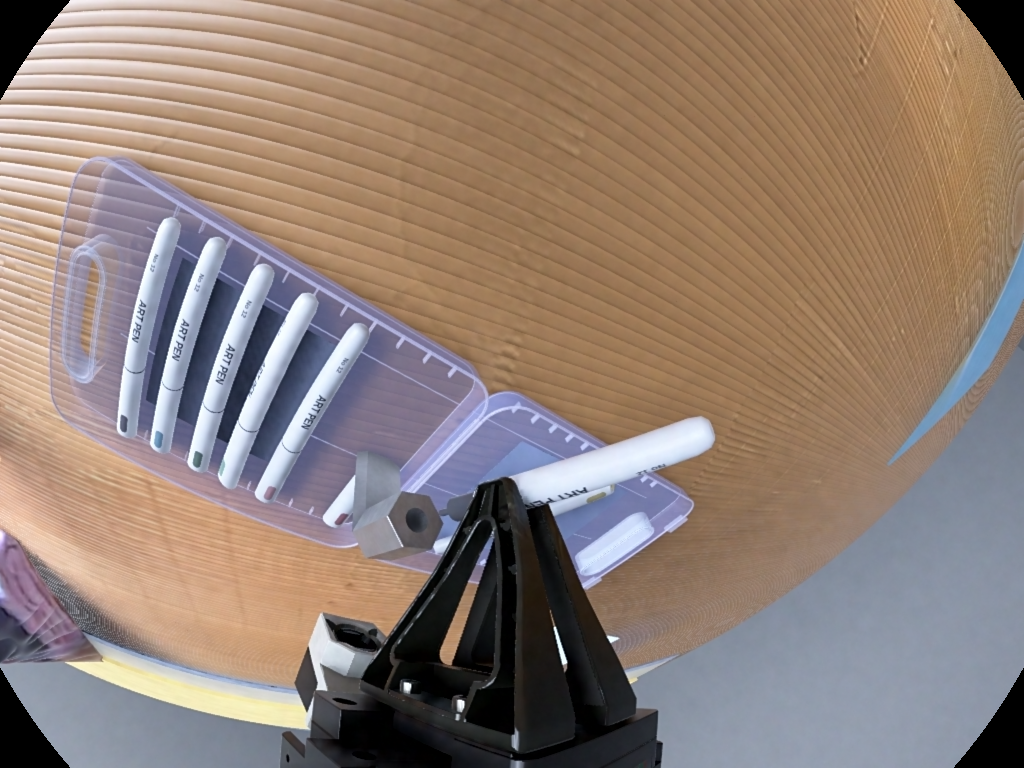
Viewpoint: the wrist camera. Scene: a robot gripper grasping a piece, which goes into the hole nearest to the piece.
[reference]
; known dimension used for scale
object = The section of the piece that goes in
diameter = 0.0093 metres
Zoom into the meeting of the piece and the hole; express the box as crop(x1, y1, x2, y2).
crop(380, 480, 480, 580)
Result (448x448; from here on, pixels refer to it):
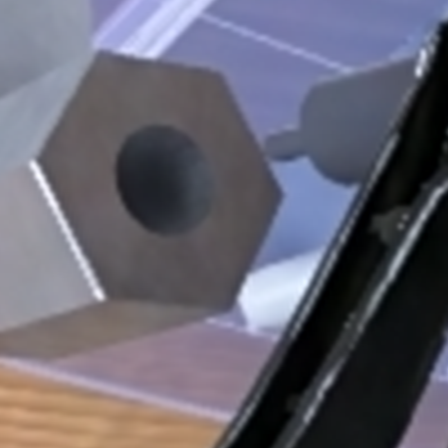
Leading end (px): (267, 149)
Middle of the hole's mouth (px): (164, 180)
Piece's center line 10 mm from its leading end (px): (345, 131)
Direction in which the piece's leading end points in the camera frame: [-0.76, 0.36, 0.55]
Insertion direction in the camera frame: [-0.68, 0.46, 0.57]
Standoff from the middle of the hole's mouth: 13.3 mm
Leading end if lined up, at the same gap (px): (246, 147)
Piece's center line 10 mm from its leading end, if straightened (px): (336, 121)
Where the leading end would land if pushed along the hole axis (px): (185, 182)

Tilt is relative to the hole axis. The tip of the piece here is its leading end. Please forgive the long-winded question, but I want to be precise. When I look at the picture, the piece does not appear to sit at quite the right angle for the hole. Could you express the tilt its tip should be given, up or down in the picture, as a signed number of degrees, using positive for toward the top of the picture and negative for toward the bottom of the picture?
-6°

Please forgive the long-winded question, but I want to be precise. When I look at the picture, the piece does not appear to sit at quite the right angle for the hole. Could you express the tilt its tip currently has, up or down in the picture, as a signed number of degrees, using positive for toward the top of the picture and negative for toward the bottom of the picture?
+6°

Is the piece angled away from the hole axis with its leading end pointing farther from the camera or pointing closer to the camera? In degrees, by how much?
3° closer

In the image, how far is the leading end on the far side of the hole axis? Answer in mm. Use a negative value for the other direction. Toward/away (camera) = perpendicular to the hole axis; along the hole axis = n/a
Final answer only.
2.0

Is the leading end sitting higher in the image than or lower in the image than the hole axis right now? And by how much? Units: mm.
0.9 mm lower

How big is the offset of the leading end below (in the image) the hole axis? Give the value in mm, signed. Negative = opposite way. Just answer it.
0.9
